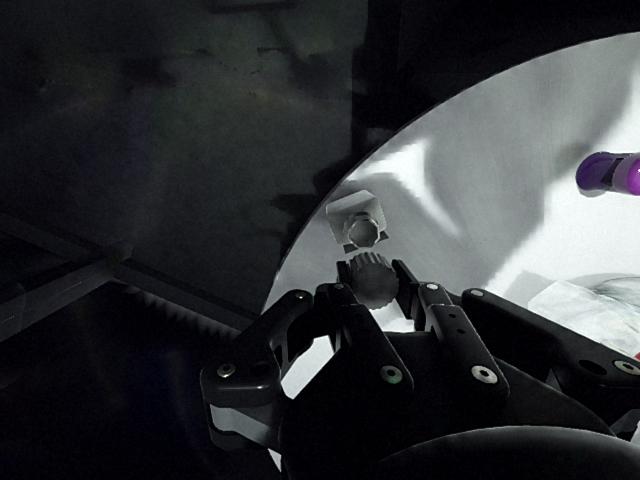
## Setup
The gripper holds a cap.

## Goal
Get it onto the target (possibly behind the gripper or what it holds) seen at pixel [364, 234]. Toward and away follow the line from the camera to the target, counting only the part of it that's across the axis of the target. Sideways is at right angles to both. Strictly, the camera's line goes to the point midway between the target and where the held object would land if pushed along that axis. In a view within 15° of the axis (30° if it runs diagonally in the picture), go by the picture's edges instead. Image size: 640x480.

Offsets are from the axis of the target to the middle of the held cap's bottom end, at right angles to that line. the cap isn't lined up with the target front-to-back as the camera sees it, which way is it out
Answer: back, away from the camera

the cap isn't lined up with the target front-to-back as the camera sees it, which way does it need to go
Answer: forward, toward the camera
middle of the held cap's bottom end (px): (367, 274)
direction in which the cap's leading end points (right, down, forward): [-0.01, -0.30, 0.95]
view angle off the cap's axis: 27.4 deg

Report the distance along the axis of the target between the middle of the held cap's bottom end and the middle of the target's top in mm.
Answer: Unclear from this far: roughly 41 to 63 mm. A closer look would settle it.
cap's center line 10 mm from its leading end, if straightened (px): (370, 281)
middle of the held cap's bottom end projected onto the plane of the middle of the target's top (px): (357, 249)
